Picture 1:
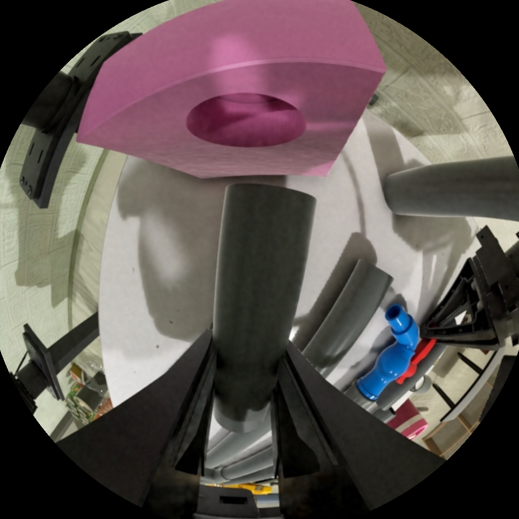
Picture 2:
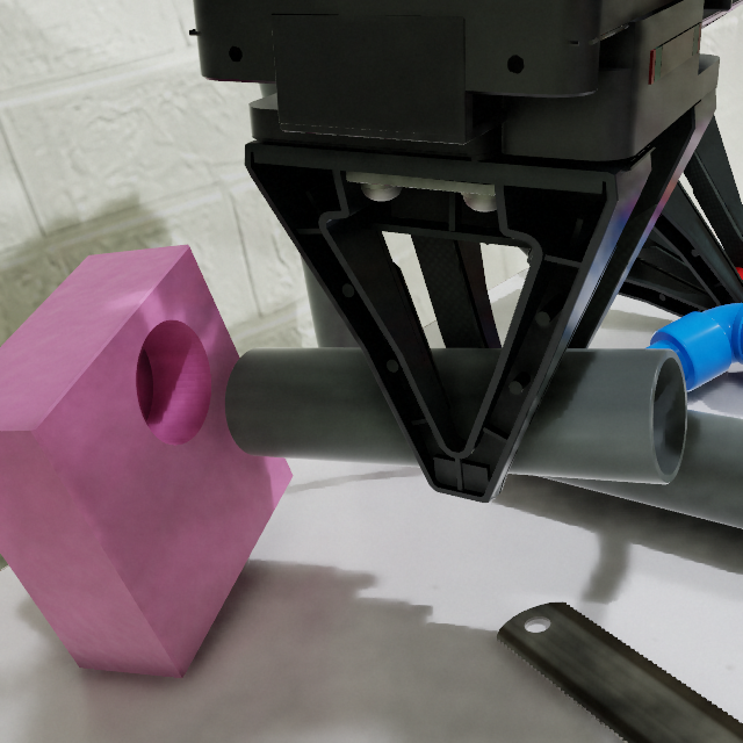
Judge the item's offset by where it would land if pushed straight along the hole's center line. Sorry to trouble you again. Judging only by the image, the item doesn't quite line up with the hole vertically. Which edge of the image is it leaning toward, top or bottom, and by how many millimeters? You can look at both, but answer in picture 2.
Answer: Bottom, 5 mm

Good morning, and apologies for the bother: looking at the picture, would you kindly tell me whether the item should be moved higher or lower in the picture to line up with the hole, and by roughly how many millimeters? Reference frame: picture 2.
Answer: Higher, by 5 mm

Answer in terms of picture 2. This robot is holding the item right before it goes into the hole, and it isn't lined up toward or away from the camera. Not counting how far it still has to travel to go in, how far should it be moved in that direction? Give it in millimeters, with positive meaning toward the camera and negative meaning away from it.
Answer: +11 mm

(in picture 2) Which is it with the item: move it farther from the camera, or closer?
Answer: Move it closer to the camera, 11 mm.

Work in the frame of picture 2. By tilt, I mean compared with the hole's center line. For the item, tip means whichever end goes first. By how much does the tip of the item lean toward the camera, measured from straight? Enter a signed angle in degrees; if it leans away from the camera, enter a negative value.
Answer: -6°

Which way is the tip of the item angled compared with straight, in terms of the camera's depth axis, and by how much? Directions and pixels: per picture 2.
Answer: Away from the camera, 6°

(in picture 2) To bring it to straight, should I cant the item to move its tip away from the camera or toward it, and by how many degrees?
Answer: Tip toward the camera, 6°

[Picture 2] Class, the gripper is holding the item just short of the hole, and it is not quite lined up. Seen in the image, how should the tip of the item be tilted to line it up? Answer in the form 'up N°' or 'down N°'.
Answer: down 3°
